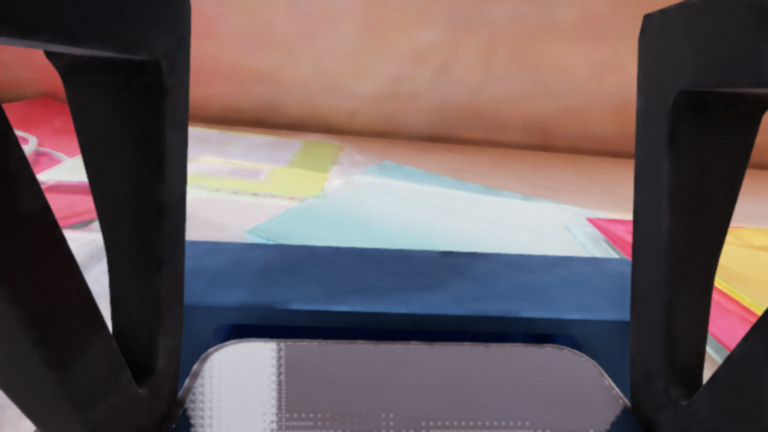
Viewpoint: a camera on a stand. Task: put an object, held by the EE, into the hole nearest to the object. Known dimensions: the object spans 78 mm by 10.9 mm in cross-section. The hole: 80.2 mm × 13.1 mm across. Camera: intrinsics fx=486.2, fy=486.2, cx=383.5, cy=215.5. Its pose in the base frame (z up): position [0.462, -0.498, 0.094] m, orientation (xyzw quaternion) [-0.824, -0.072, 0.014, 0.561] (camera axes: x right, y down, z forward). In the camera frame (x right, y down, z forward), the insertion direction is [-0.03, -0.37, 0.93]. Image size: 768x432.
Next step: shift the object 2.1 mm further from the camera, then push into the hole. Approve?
No. Swing the object's tail end 4° further from the camera, pivoting on its leading end. Then make that move, and slide it straight in.
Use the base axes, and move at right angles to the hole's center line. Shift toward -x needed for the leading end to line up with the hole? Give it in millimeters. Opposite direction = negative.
-0.2
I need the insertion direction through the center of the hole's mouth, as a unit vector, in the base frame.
[-0.16, 0.99, 0.00]
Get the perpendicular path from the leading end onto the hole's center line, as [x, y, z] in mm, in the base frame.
[0.2, 0.0, -2.1]
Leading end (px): (399, 357)
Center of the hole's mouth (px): (398, 354)
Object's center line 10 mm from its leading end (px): (403, 388)
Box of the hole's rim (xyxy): [208, 322, 586, 383]
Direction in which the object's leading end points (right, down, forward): [-0.05, -0.30, 0.95]
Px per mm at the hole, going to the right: 4.6
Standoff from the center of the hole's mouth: 3.6 mm
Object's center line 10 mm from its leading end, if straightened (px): (402, 391)
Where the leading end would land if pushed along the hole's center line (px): (398, 346)
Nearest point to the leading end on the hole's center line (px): (399, 365)
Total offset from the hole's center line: 2.1 mm
